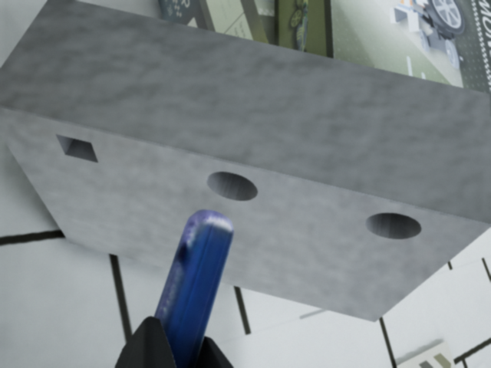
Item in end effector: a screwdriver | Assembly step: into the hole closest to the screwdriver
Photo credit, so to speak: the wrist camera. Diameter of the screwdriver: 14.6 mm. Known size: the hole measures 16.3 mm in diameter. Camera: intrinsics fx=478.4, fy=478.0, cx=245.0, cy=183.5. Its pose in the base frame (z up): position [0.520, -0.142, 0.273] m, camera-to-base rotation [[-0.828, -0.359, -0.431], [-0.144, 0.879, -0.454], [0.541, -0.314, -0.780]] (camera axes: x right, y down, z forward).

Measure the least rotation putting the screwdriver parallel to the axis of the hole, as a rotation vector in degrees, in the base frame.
[5, -1, -2]

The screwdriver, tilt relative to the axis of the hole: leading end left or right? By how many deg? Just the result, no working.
right, 1°

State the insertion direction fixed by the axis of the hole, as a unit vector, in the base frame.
[-0.11, -0.99, 0.00]

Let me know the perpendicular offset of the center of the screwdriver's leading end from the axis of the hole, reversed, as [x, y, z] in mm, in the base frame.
[-2.2, 0.3, 1.0]

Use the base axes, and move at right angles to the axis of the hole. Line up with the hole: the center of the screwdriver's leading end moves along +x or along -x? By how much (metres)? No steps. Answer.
-x, 0.0022 m

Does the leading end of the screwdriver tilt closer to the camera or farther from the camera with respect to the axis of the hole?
closer

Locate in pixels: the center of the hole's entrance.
[231, 186]

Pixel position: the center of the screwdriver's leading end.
[215, 214]

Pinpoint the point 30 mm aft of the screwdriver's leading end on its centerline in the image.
[183, 314]

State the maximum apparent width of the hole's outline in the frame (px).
53 px

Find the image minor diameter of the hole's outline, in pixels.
26 px

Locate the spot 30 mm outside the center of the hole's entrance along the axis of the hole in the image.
[204, 278]

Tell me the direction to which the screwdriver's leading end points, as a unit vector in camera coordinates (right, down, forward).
[0.26, -0.87, 0.42]

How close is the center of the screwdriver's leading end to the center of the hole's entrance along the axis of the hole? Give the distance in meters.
0.0105 m

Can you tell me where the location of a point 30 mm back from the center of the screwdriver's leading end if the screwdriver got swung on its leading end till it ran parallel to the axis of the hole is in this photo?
[184, 312]

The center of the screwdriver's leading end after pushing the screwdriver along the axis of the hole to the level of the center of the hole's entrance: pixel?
[224, 184]

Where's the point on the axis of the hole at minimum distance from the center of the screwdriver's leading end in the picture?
[223, 216]

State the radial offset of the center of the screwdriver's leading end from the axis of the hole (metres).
0.0025 m

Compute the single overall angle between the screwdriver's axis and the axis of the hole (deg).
5°
